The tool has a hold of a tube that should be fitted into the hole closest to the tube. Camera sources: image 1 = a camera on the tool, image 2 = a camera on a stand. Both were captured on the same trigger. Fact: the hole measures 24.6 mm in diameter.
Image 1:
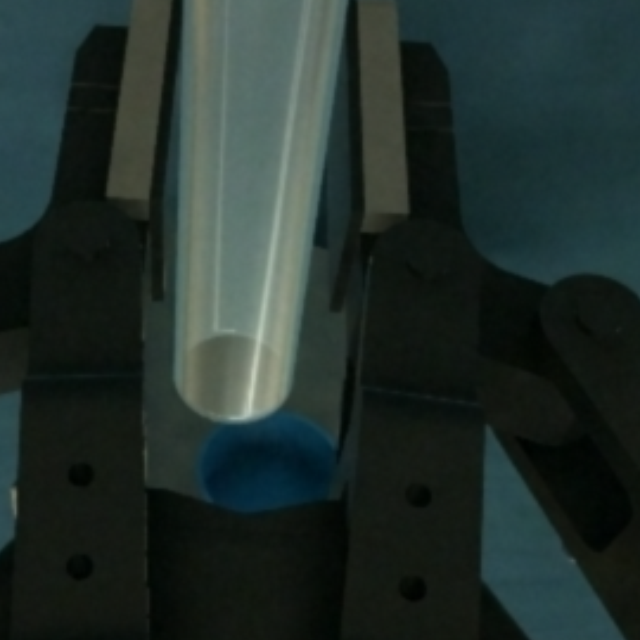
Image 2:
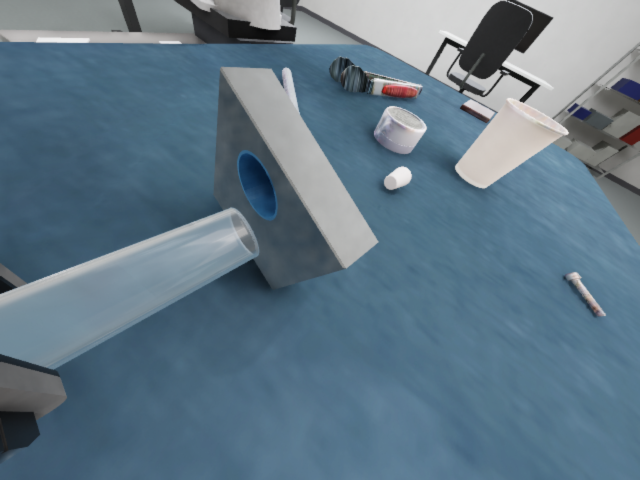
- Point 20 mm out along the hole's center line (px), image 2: (201, 206)
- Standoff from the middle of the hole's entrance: 10 mm
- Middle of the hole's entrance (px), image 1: (271, 470)
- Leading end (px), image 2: (244, 232)

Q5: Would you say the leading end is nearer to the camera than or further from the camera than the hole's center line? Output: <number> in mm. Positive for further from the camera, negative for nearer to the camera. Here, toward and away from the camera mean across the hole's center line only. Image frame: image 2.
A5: 5

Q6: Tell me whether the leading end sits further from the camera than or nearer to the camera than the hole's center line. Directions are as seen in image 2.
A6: Further
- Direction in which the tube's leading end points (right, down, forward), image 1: [-0.02, 0.66, 0.75]
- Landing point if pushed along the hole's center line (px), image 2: (266, 222)
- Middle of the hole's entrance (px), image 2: (256, 188)
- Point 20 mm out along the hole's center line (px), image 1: (281, 402)
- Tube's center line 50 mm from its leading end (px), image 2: (64, 316)
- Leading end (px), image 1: (233, 376)
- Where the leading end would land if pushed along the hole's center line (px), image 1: (230, 410)

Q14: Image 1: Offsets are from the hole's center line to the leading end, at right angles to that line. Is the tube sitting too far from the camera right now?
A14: Yes
